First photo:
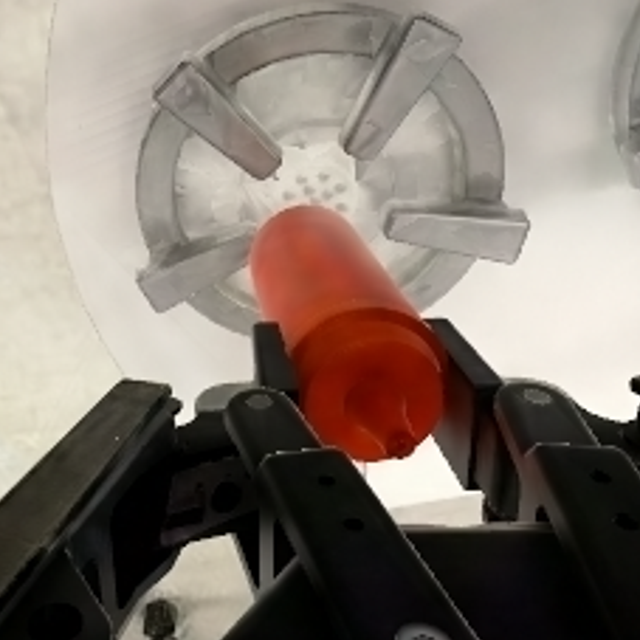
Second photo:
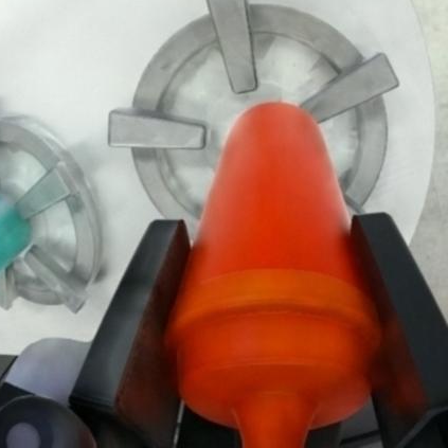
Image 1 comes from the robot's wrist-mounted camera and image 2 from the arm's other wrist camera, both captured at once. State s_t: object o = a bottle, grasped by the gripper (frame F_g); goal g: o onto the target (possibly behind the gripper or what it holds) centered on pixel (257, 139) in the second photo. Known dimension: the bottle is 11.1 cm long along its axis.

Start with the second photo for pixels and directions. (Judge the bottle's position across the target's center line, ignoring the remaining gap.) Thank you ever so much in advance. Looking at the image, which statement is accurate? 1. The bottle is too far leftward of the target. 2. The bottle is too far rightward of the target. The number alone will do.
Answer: 2
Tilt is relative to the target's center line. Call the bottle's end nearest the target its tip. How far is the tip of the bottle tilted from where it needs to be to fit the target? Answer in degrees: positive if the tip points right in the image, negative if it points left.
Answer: +2°
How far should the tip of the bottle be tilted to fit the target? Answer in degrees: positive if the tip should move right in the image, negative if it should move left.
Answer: -2°
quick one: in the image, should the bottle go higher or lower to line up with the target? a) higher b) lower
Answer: b
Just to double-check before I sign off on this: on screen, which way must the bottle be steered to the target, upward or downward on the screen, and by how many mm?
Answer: Downward, 3 mm
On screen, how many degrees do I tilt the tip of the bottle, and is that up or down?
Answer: 13°, down
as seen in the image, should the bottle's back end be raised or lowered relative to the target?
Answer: it should be raised.
